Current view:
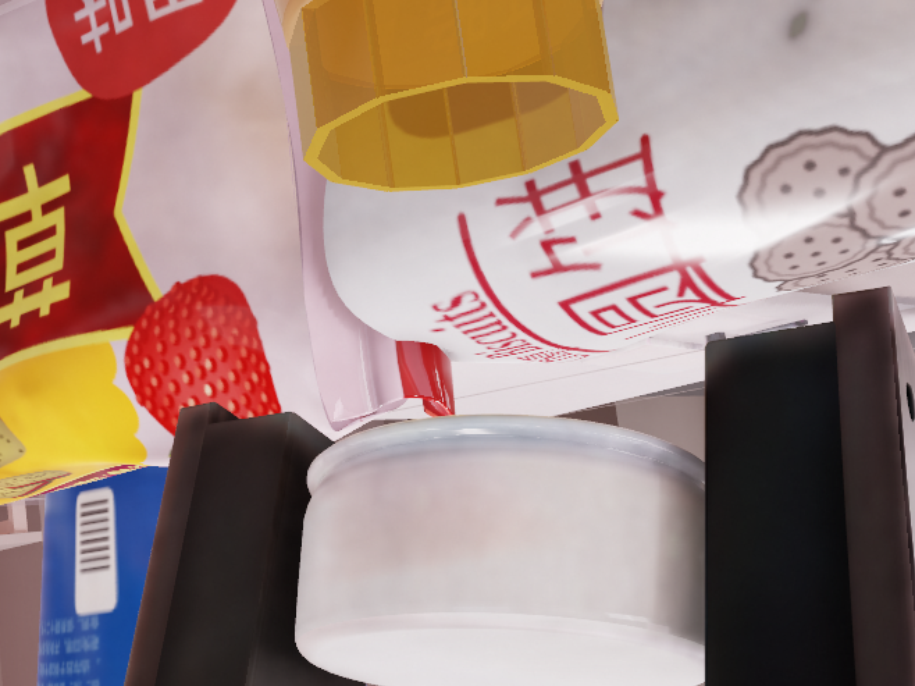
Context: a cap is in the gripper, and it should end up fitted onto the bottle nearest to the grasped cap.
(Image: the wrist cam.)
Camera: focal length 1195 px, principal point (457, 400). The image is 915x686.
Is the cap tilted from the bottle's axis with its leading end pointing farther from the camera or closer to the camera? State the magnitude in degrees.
16° farther

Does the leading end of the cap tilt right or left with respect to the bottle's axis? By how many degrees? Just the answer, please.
10° right

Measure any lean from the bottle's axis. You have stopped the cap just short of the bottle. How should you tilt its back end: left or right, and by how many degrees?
Right, 10°

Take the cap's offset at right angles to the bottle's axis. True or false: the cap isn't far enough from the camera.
True

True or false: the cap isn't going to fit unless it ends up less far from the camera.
False

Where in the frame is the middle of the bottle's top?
(462, 140)

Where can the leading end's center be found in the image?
(513, 489)

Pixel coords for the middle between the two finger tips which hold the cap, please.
(527, 384)

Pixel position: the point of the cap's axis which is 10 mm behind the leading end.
(509, 592)

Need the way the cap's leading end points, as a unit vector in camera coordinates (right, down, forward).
[0.05, -0.92, 0.38]

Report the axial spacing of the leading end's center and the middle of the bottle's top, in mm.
37

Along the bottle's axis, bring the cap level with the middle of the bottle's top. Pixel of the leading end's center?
(459, 118)

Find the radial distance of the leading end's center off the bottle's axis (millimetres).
6
